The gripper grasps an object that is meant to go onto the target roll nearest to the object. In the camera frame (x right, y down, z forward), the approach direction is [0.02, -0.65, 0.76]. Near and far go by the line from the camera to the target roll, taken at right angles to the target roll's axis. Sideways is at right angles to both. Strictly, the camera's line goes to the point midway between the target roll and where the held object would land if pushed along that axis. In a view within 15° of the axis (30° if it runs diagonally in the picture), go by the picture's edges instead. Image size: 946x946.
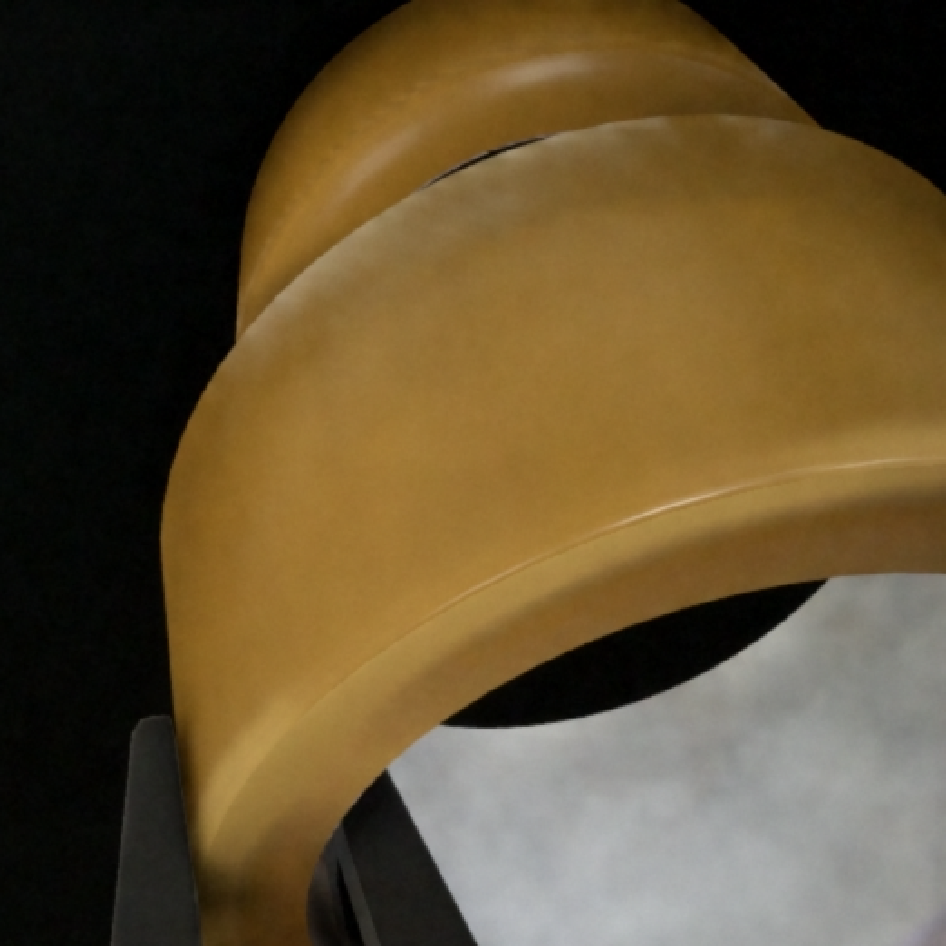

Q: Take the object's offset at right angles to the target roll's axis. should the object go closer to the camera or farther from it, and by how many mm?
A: farther from the camera, 10.3 mm
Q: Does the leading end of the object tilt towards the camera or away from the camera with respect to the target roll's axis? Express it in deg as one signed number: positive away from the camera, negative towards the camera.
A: -11
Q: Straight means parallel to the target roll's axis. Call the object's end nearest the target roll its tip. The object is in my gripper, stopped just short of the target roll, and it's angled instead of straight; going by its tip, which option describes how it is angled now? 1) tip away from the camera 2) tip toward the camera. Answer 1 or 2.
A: 2
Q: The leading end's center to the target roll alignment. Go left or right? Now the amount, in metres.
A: right, 0.0027 m
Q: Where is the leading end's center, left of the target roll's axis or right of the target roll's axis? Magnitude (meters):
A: left, 0.0027 m
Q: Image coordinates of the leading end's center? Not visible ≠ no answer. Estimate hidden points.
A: (573, 523)
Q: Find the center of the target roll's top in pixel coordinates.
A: (552, 393)
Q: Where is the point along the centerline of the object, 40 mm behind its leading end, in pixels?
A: (685, 804)
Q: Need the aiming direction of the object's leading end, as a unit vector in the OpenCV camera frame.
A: [-0.10, -0.76, 0.65]
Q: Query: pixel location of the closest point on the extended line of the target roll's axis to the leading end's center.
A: (618, 582)
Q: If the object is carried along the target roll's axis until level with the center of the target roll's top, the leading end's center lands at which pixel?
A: (513, 341)
